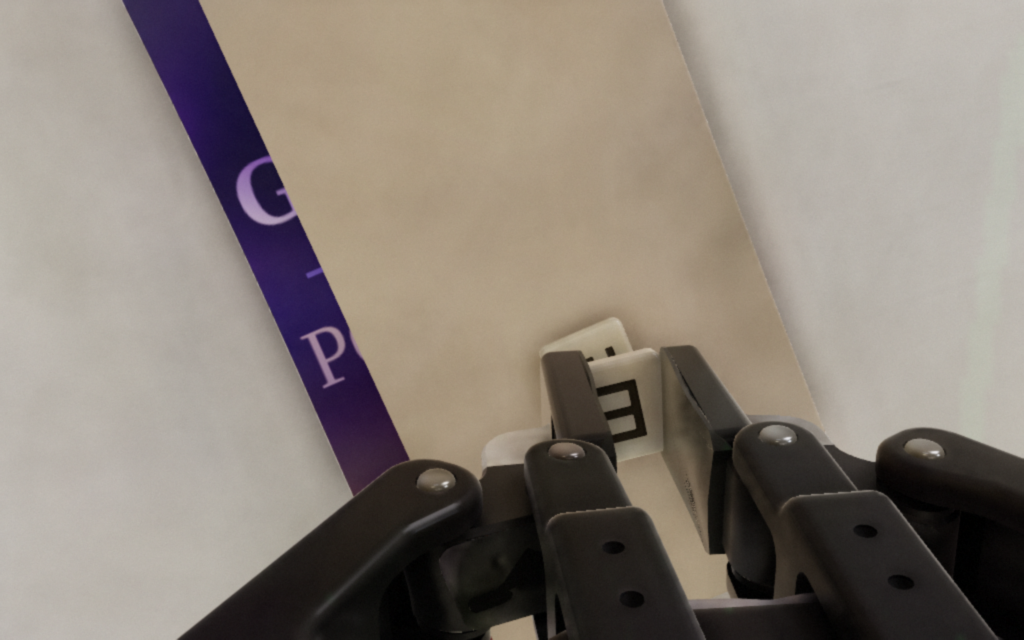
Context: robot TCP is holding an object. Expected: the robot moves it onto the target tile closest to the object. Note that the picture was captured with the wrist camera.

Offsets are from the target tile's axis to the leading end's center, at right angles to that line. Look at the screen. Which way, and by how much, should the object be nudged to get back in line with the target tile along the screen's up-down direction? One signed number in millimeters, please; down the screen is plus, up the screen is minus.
-1.0 mm
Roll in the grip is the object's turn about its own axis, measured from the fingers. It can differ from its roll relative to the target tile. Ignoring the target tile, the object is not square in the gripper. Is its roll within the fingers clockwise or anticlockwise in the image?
Anticlockwise
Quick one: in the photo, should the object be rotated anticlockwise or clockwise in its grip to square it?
It should be rotated clockwise in its grip.
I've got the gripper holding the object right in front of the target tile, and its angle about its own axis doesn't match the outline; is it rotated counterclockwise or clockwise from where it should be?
It's rotated 10° clockwise from where it should be.
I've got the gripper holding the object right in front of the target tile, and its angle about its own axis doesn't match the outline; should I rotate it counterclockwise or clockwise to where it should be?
Rotate it 10° counterclockwise.
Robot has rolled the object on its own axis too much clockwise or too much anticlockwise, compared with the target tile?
clockwise
